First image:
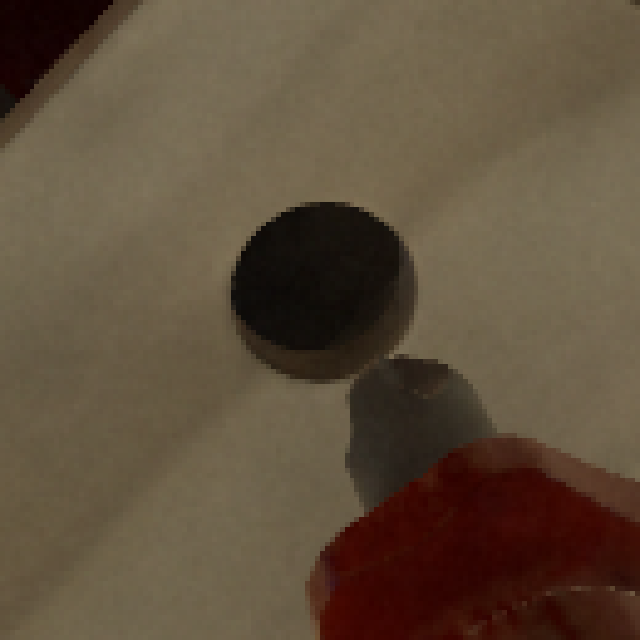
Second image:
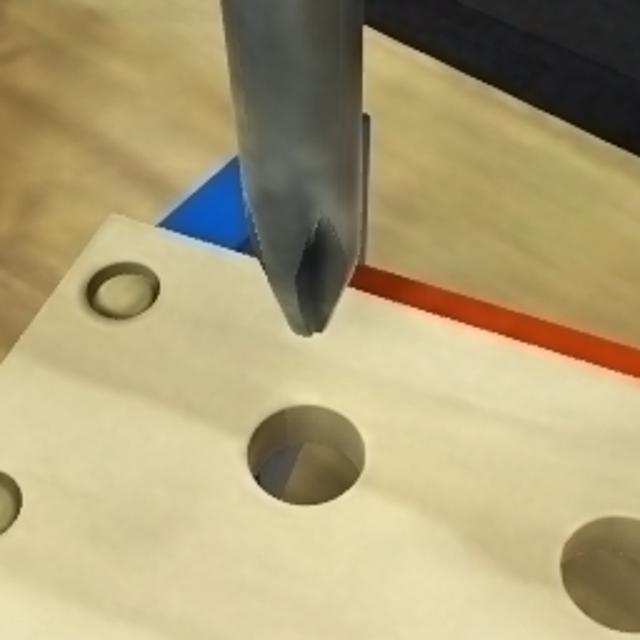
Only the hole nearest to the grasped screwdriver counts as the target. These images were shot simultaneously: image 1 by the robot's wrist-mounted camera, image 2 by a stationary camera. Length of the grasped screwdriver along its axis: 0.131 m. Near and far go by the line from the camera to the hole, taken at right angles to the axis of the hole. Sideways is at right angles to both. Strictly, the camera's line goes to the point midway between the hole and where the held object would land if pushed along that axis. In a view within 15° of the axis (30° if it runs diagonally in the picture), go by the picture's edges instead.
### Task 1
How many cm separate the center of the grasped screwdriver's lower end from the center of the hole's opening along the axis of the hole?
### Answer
2.76 cm
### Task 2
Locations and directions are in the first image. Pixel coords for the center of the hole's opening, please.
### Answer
[324, 292]
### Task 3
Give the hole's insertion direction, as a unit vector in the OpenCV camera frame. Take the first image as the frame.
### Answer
[0.00, -0.26, 0.96]
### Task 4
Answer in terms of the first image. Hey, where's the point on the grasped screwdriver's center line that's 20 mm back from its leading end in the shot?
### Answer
[428, 466]
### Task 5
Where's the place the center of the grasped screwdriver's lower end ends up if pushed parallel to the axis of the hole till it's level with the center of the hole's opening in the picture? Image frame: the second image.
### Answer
[313, 462]
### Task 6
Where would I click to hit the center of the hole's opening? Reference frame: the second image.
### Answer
[306, 453]
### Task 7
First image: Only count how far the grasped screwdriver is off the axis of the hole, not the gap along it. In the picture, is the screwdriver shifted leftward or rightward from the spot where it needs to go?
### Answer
It's shifted rightward.
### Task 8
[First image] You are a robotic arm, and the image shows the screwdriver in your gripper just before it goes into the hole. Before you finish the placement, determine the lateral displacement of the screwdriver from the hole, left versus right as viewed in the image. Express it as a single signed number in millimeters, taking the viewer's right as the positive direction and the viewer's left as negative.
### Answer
+1.6 mm
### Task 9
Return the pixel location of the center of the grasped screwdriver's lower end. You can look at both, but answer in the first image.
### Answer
[388, 381]
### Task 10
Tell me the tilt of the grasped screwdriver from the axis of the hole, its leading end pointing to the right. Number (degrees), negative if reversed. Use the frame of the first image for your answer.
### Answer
0
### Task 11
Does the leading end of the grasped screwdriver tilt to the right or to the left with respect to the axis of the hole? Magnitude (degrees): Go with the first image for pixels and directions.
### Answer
0°
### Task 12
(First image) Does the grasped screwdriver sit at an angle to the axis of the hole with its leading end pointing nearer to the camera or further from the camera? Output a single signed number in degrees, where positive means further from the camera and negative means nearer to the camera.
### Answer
-1
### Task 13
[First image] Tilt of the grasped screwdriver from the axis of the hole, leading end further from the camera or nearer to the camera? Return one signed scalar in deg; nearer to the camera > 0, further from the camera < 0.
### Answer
1
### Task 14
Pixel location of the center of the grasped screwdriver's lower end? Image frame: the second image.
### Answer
[308, 322]
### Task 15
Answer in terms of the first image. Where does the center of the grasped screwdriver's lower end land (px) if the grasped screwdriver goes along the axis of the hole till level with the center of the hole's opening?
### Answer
[344, 287]
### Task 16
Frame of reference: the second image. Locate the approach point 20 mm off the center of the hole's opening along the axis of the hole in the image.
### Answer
[301, 356]
